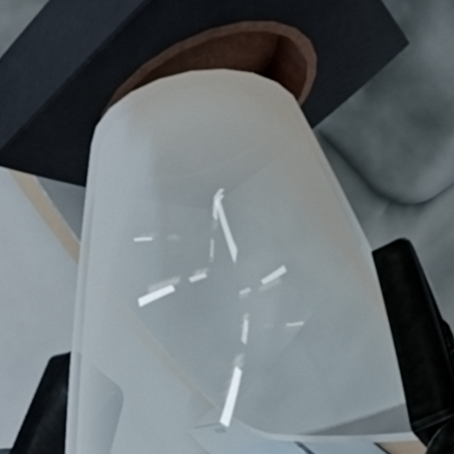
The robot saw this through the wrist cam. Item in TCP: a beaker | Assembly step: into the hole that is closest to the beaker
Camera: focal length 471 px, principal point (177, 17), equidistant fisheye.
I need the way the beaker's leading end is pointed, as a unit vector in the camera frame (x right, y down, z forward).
[-0.12, -0.60, 0.79]
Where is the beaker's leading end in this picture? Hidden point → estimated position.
(199, 146)
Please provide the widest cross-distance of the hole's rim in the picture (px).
217 px
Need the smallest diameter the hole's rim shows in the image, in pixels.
118 px
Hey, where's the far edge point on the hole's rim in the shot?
(233, 157)
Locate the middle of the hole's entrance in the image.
(213, 113)
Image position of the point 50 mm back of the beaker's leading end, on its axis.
(231, 317)
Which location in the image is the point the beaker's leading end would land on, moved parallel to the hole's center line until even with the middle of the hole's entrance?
(187, 122)
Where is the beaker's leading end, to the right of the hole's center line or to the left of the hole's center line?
Left
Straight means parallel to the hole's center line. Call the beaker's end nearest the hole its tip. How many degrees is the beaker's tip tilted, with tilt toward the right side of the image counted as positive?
12°
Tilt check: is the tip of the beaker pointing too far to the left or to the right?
right
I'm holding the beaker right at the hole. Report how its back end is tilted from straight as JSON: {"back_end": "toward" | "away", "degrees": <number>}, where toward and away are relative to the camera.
{"back_end": "toward", "degrees": 8}
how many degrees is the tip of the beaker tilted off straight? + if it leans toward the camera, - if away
-8°
